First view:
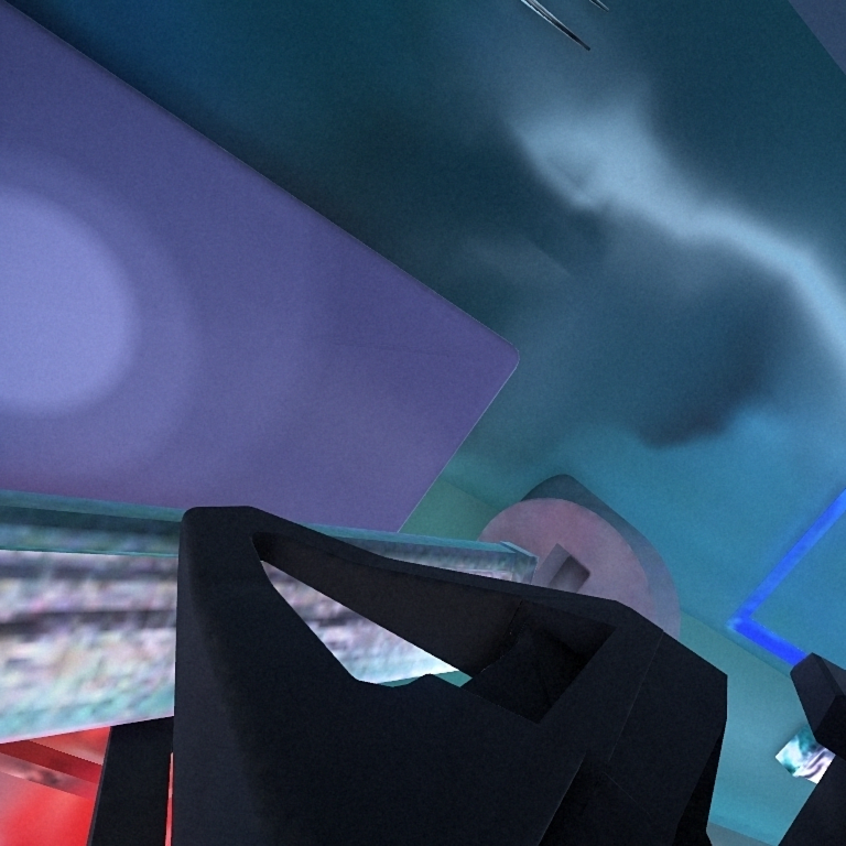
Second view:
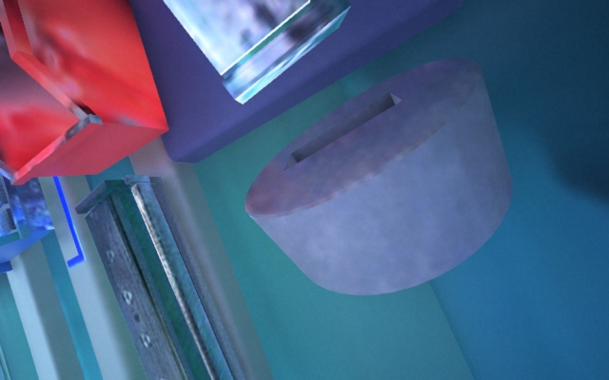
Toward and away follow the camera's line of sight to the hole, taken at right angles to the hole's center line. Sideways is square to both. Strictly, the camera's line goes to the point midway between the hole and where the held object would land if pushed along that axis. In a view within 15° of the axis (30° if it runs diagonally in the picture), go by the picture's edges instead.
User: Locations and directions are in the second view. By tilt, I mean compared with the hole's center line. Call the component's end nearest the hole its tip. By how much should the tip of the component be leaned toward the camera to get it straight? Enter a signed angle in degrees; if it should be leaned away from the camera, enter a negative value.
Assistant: -6°

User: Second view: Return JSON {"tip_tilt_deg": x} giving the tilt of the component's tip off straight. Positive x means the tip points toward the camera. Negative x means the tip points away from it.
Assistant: {"tip_tilt_deg": 6}

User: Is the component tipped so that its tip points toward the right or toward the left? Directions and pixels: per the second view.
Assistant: Its tip points toward the right.

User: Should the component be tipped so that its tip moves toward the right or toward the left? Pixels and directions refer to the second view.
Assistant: Its tip should move toward the left.

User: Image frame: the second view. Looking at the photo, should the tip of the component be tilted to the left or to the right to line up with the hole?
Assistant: To the left.
